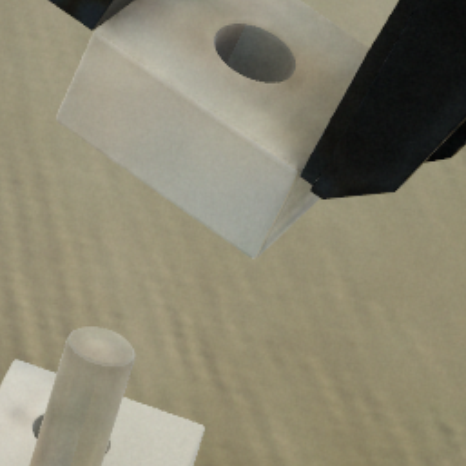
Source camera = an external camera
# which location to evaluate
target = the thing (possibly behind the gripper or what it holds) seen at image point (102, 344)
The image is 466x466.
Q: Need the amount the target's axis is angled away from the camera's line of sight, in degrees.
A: 59 deg

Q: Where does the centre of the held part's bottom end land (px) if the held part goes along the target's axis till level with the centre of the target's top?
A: (135, 380)

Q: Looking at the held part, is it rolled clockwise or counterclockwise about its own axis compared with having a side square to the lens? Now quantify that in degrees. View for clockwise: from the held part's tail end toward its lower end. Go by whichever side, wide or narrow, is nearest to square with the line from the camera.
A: clockwise, 15 deg

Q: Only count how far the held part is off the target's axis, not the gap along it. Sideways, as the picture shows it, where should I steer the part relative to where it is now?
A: Further left

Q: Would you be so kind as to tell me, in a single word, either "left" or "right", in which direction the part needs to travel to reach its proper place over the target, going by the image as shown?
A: left

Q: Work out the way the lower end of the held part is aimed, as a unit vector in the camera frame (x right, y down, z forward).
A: [-0.30, 0.69, 0.66]

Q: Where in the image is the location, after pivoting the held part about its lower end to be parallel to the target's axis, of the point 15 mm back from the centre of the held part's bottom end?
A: (243, 35)

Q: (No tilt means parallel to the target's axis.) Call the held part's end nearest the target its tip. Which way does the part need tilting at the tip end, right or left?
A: Right

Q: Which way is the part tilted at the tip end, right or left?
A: Left

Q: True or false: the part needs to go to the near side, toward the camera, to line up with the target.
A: False

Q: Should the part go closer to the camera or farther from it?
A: Farther

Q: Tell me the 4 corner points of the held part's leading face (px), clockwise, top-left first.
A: (51, 121), (170, 27), (364, 161), (253, 263)

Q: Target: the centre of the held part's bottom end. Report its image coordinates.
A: (210, 141)

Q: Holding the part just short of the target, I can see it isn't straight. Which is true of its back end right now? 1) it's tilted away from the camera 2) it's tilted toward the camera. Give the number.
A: 2
